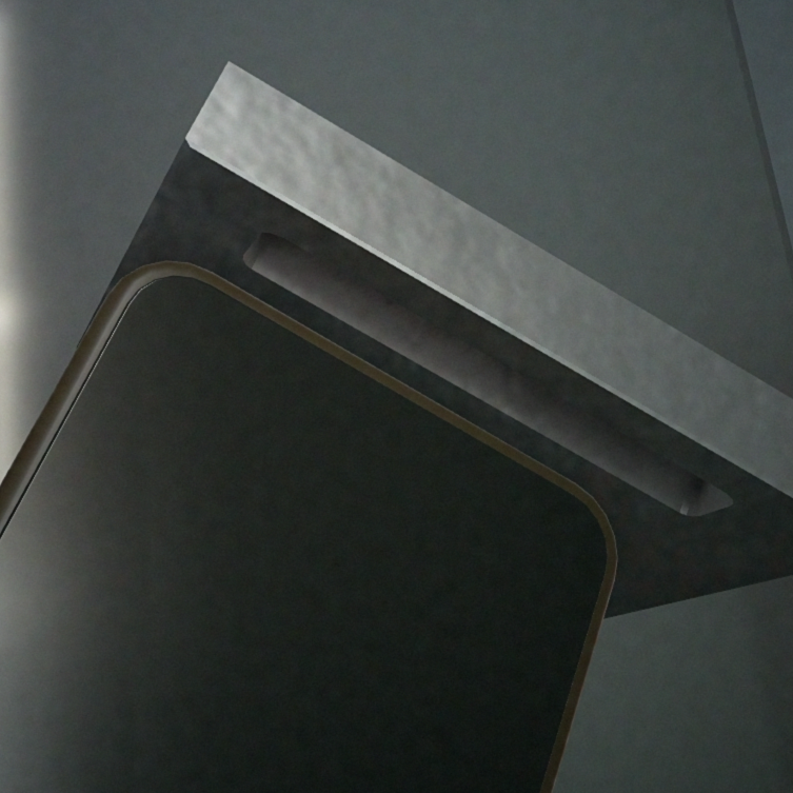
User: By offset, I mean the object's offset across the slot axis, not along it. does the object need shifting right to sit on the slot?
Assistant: yes
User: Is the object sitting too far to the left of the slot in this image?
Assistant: Yes
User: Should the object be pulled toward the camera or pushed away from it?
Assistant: pushed
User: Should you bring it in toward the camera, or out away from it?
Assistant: Out away from it
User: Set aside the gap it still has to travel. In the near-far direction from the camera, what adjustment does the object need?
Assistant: Move it farther from the camera.
